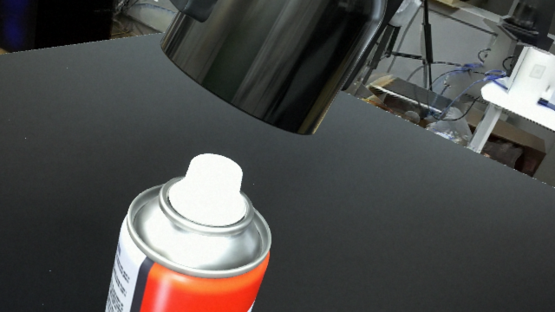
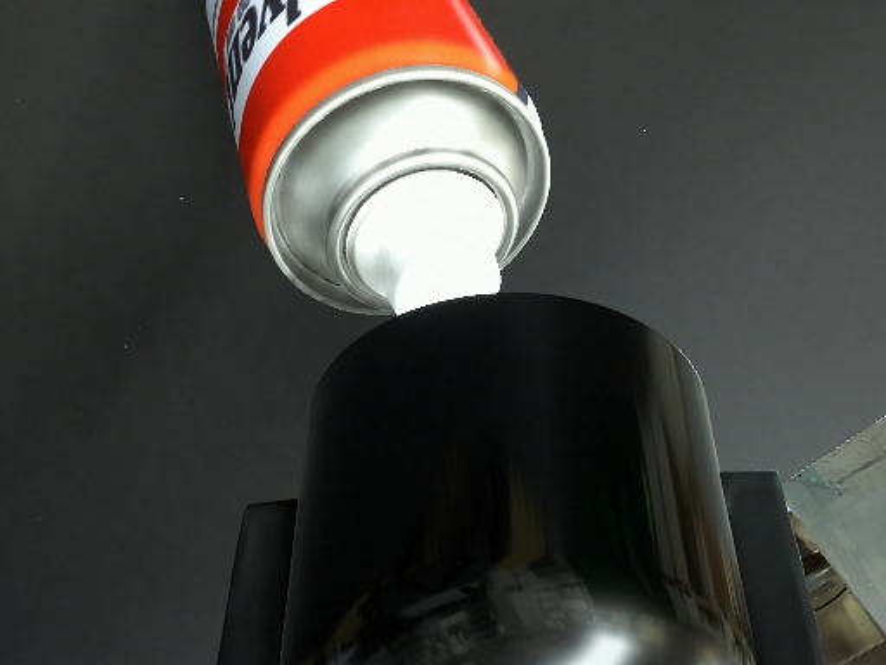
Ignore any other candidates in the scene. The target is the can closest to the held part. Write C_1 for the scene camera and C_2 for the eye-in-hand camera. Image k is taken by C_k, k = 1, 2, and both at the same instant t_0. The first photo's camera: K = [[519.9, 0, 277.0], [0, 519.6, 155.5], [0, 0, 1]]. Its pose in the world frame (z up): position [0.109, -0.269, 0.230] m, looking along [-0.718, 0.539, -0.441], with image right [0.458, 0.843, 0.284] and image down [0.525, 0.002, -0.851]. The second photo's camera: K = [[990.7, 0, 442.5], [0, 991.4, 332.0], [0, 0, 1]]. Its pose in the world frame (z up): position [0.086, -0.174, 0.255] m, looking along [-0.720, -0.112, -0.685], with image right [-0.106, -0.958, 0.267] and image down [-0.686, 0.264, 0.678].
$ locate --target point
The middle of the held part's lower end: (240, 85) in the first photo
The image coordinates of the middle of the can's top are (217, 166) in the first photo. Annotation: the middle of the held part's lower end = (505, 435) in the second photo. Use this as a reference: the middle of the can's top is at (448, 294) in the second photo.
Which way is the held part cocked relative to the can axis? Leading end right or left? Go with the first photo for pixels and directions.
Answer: left
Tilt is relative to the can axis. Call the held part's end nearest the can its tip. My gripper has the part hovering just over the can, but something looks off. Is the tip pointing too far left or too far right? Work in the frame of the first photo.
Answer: Too far left.
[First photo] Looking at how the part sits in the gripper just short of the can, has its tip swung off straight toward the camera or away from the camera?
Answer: Its tip has swung 8° toward the camera.
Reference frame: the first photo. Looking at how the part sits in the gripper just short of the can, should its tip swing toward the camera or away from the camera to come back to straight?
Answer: Its tip should swing 8° away from the camera.
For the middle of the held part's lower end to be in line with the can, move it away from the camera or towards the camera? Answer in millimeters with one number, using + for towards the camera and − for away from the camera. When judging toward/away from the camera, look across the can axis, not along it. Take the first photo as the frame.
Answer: 0.0
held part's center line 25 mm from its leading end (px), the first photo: (282, 12)
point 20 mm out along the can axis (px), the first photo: (232, 111)
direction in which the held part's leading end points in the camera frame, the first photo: [-0.51, 0.81, 0.28]
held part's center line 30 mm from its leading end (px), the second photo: (515, 645)
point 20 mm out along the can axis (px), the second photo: (487, 387)
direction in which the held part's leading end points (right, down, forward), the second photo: [0.01, -0.72, 0.70]
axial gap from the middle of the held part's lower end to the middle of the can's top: 28.9 mm
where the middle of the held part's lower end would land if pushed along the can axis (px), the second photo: (447, 294)
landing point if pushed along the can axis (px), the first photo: (218, 166)
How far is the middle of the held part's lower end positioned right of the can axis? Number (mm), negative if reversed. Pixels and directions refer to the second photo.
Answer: -0.1
